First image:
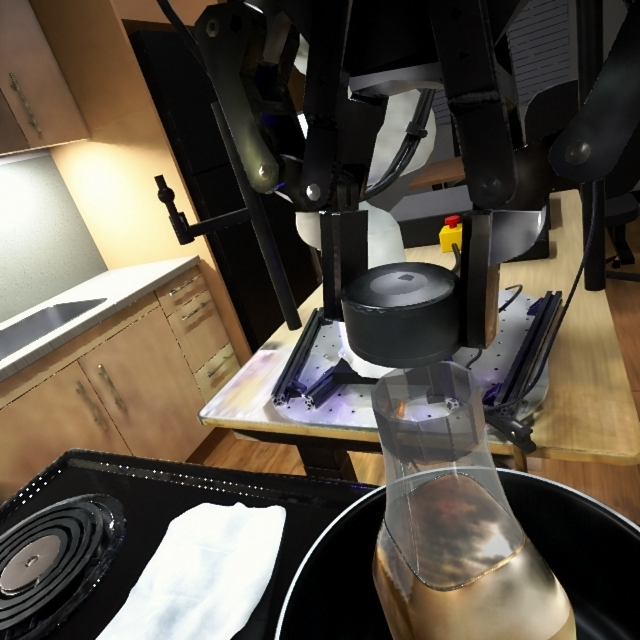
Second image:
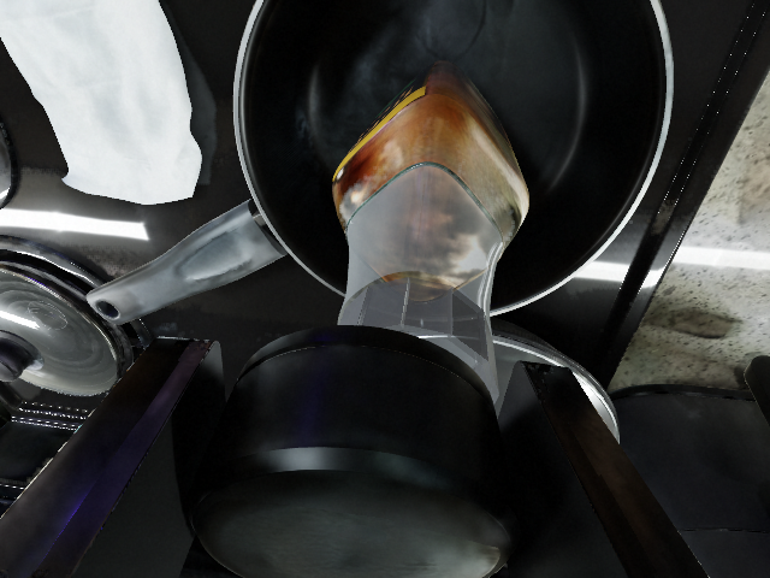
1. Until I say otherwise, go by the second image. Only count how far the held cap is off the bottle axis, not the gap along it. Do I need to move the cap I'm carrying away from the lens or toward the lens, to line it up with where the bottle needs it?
I need to move it away from the lens.
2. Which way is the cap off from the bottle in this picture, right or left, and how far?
Left, 7 mm
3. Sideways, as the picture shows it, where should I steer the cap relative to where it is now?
Further right
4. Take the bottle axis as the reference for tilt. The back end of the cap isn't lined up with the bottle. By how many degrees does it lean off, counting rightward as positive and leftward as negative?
+6.3°
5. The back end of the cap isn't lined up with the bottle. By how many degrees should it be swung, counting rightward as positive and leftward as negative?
-6.3°
